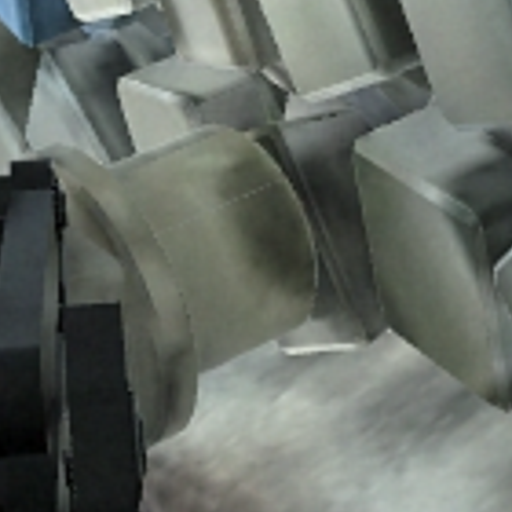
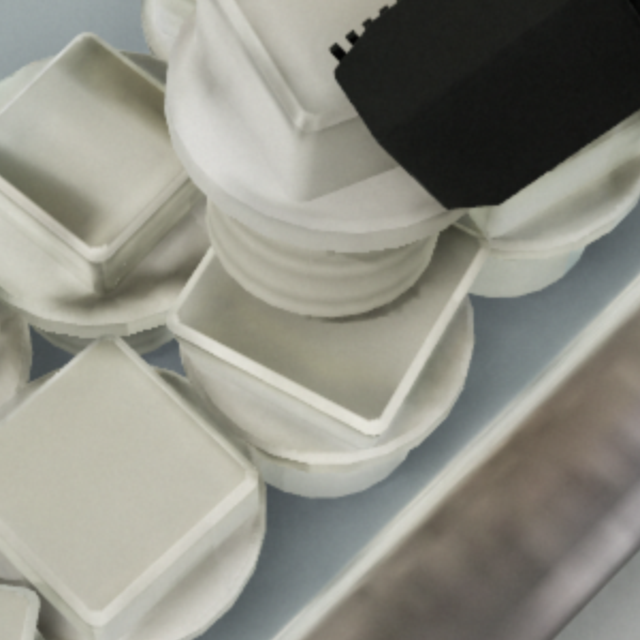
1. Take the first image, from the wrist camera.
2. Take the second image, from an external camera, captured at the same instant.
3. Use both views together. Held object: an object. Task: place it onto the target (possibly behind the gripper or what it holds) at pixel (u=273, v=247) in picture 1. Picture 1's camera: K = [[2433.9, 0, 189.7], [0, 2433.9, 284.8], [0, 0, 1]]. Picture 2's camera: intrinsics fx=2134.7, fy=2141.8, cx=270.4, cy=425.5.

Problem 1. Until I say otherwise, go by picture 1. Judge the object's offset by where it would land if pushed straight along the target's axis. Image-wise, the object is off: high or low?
High
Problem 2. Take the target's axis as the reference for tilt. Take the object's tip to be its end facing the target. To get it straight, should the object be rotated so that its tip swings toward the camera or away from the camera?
Toward the camera
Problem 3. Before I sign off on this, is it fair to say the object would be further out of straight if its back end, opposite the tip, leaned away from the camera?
No
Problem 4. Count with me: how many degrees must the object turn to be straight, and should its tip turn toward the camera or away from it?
8 degrees, toward the camera.
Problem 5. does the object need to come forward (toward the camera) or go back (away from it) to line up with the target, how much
back, 3.4 mm
